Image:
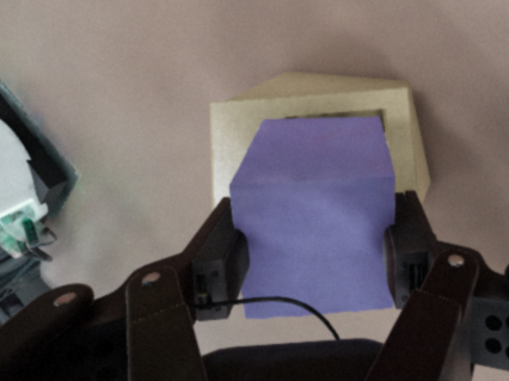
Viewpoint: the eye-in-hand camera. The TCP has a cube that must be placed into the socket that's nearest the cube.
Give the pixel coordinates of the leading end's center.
(323,167)

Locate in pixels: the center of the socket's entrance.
(338,164)

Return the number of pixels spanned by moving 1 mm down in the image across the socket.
1.7

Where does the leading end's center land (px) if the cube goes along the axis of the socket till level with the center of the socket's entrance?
(324,160)

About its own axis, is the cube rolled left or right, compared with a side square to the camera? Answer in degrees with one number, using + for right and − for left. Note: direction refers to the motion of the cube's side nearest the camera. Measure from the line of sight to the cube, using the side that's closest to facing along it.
-6

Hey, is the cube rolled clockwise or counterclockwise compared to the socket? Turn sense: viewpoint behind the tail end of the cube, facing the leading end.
clockwise

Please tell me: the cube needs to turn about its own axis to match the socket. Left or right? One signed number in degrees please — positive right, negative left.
-3

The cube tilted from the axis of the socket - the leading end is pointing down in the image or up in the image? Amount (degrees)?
23° up

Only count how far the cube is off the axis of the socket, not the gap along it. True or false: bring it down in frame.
True

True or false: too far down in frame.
False

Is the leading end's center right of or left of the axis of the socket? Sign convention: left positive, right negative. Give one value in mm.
+8
